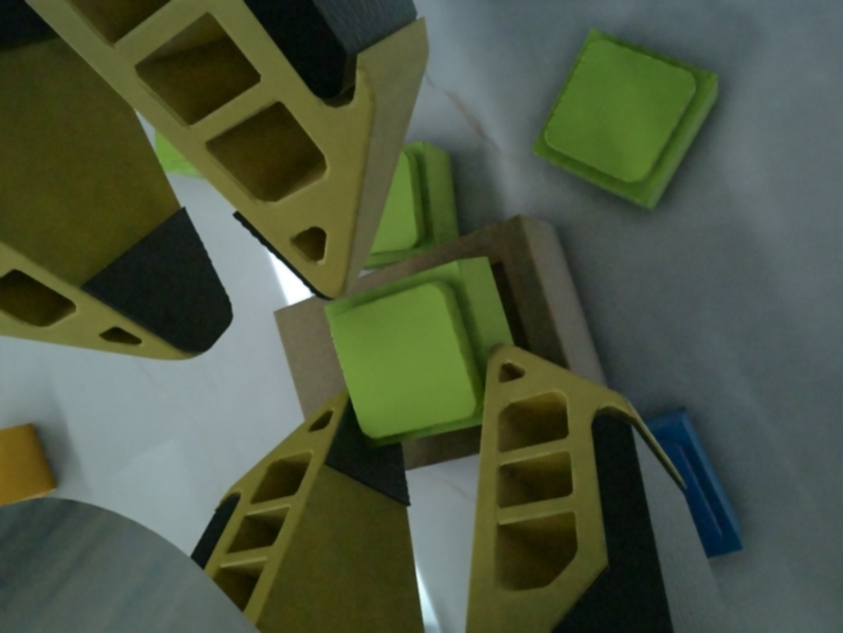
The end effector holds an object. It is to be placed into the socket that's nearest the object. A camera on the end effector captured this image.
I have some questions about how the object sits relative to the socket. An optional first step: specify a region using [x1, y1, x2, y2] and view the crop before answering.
[270, 180, 590, 500]
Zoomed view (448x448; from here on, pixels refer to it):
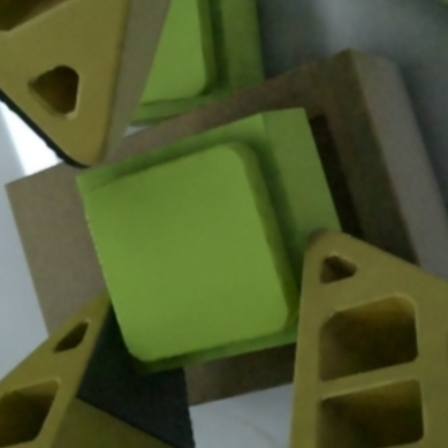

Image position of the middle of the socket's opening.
[265, 223]

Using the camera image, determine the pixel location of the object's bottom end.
[243, 229]

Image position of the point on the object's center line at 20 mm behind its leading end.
[193, 252]

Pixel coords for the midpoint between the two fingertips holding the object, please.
[236, 261]

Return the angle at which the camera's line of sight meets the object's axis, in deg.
23 degrees

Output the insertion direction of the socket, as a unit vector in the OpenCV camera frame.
[0.42, -0.06, 0.91]

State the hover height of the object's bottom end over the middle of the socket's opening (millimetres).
10.0 mm

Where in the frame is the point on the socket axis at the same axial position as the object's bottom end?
[243, 229]

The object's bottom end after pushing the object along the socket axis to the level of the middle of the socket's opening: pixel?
[266, 223]

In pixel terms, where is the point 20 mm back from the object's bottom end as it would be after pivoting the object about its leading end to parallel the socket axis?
[189, 243]

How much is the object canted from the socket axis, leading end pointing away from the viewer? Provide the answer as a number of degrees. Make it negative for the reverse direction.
0

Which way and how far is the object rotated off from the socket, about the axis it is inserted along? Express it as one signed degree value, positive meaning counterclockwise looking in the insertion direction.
-2°

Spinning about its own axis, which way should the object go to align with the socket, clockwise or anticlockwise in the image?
It should go anticlockwise.

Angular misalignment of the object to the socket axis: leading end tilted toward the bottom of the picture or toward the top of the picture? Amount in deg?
Up, 4 degrees

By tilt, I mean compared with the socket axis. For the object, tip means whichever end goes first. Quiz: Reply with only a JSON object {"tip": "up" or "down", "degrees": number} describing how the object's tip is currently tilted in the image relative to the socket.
{"tip": "up", "degrees": 4}

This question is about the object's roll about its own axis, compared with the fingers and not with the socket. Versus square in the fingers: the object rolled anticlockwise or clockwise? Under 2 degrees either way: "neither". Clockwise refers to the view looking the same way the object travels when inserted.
neither

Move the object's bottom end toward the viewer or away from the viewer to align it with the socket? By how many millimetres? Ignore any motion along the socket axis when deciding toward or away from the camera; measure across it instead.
Away, 0.1 mm

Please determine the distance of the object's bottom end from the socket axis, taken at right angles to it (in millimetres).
0.1 mm
